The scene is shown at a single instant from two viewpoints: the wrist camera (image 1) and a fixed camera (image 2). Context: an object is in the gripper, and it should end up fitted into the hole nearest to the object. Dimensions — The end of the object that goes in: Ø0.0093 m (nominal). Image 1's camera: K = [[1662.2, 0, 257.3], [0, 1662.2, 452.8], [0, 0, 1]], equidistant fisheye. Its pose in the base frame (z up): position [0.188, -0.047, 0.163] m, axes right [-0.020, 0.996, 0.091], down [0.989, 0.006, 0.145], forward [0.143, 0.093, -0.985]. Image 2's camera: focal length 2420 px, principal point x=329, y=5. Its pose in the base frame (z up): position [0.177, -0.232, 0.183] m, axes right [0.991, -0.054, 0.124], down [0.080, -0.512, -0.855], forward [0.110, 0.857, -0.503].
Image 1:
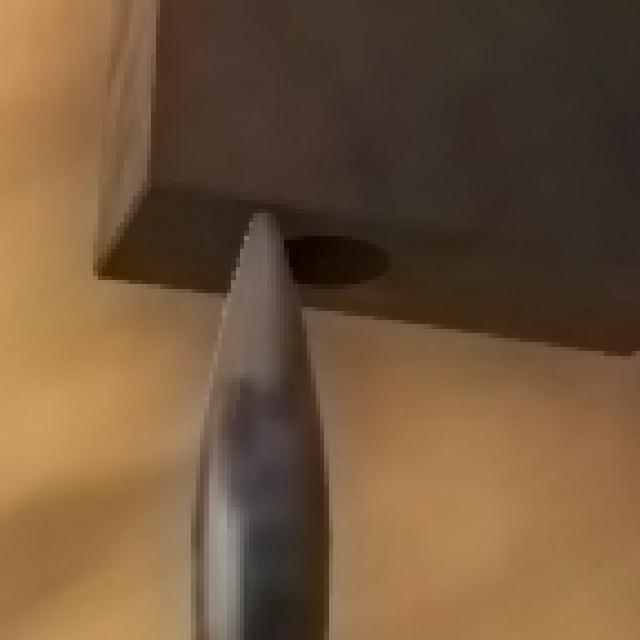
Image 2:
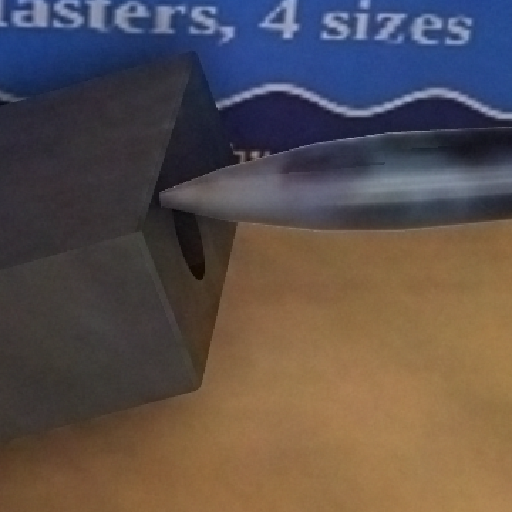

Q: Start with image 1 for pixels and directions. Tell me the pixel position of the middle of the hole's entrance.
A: x=325, y=262

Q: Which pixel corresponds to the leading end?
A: x=264, y=214

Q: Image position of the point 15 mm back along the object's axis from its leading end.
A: x=262, y=422

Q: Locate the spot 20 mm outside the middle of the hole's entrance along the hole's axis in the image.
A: x=323, y=512

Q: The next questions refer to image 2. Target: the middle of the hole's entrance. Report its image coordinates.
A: x=188, y=234

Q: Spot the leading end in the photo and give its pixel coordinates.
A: x=160, y=199

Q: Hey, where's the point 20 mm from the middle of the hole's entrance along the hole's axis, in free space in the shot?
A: x=373, y=183

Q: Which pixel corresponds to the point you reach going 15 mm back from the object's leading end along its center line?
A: x=311, y=188

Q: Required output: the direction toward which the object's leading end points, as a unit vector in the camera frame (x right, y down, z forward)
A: [-1.00, 0.07, -0.01]

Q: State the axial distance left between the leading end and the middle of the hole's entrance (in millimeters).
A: 0.5

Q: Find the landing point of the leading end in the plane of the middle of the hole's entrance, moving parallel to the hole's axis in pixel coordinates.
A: x=155, y=200

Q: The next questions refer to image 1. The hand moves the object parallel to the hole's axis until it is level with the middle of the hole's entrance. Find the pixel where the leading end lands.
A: x=264, y=207

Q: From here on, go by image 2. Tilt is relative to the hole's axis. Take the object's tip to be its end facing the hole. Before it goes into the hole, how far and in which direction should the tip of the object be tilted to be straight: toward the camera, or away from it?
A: 10.6° away from the camera

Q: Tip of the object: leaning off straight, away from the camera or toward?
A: Toward

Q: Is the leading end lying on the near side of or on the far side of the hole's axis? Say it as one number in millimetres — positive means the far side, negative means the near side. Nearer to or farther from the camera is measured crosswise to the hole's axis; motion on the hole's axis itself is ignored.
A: -9.7

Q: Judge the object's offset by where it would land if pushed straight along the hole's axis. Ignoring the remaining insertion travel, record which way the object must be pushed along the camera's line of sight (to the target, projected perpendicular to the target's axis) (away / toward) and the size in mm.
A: Away, 9.7 mm

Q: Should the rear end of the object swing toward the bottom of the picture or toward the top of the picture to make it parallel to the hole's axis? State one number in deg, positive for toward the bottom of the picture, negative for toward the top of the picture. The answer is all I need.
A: -11.4

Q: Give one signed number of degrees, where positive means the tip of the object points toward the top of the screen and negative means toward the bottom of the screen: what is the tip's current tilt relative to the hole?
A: 11.4

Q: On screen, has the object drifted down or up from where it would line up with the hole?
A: Up

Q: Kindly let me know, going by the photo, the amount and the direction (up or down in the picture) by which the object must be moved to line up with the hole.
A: Down, 4.2 mm

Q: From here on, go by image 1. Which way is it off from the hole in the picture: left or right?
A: Left

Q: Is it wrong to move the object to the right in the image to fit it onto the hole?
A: No
